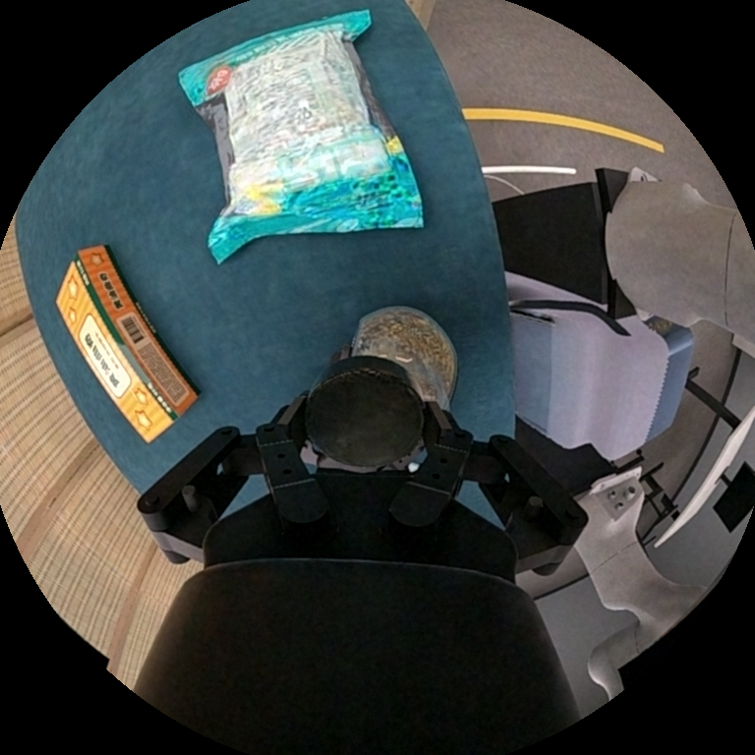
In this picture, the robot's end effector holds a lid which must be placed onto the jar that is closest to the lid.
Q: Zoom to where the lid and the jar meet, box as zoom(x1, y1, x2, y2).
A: zoom(190, 200, 510, 520)
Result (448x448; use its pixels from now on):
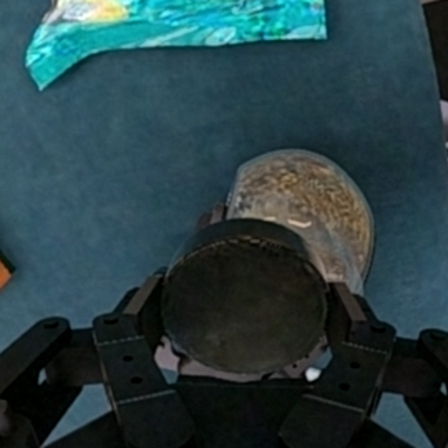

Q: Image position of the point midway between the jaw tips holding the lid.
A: [245, 302]

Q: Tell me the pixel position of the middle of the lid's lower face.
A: [246, 290]

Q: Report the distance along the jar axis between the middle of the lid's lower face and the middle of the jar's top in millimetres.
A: 4.8 mm

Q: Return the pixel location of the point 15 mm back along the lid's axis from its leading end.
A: [245, 312]

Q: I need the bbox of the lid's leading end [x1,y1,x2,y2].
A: [167, 216, 325, 348]

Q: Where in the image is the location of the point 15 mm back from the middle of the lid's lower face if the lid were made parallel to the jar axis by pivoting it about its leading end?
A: [246, 312]

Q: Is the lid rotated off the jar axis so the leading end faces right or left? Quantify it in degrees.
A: right, 1°

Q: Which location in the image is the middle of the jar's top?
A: [295, 301]

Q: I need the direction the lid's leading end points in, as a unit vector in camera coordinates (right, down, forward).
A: [-0.01, -0.47, 0.88]

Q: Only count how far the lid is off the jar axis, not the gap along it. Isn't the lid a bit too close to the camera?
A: Yes

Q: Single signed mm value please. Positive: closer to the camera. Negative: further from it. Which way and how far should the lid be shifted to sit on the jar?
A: -11.0

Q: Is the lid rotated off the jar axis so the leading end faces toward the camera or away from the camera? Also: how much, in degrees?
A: 0°

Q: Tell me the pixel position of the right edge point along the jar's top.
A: [363, 295]

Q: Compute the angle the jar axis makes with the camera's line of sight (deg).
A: 36°
